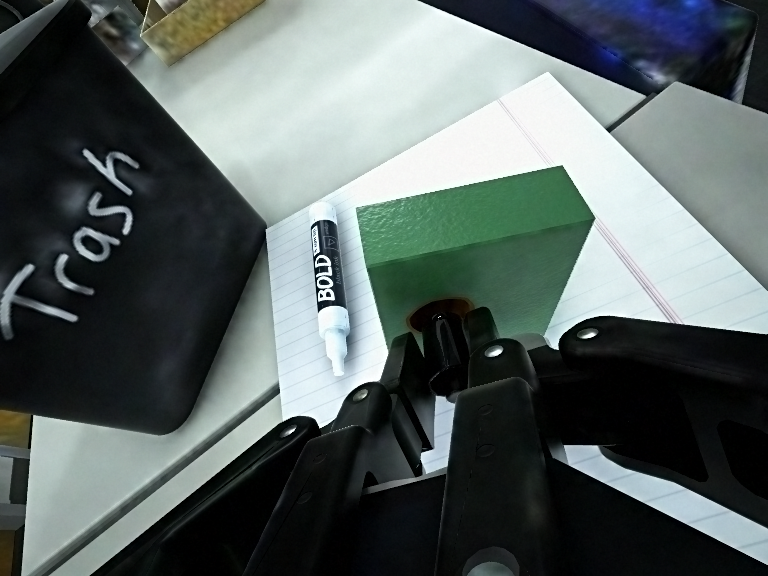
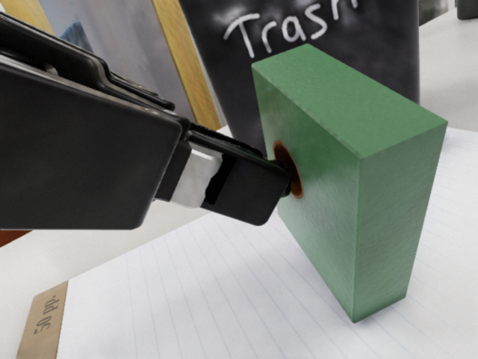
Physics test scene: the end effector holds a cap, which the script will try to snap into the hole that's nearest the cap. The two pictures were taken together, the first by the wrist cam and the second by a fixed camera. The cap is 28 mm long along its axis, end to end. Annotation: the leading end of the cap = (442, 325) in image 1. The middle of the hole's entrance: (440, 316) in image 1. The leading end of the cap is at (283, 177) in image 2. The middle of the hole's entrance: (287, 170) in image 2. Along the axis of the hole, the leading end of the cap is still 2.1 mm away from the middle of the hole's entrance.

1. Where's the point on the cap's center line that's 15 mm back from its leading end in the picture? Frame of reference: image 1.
(451, 361)

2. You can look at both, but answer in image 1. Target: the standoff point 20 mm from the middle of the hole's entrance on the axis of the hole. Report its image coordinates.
(455, 369)

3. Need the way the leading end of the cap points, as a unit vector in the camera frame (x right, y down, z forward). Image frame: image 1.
[-0.09, -0.71, 0.70]

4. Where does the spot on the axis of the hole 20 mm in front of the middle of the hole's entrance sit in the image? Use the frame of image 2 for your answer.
(240, 190)

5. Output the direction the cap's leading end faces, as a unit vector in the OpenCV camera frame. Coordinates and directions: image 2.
[0.95, -0.22, 0.23]

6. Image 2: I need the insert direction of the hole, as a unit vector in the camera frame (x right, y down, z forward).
[0.91, -0.38, 0.15]

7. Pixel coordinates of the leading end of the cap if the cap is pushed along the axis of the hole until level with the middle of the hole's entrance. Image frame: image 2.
(288, 175)

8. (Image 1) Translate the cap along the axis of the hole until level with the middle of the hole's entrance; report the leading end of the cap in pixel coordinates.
(441, 320)

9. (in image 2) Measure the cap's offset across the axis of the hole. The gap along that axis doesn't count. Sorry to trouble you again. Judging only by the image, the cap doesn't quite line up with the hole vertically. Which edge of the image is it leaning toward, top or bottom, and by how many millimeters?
Bottom, 2.0 mm

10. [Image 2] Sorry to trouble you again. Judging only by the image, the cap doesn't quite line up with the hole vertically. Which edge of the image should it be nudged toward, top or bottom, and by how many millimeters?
Top, 2.0 mm

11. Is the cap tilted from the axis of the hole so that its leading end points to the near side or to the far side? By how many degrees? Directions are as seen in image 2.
5 degrees to the far side

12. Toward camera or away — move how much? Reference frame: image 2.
1.8 mm toward the camera.

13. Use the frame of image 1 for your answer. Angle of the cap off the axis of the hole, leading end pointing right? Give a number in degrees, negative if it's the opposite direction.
+1
